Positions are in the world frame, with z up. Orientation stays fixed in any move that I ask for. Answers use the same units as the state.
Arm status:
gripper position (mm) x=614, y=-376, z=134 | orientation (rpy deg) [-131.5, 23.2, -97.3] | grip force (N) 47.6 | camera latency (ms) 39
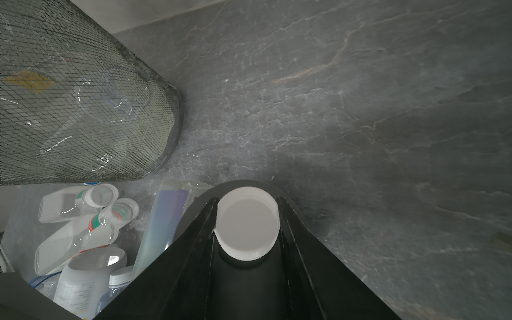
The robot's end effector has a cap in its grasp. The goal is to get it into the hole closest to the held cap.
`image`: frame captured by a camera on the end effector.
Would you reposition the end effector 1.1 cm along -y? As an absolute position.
x=614, y=-387, z=134
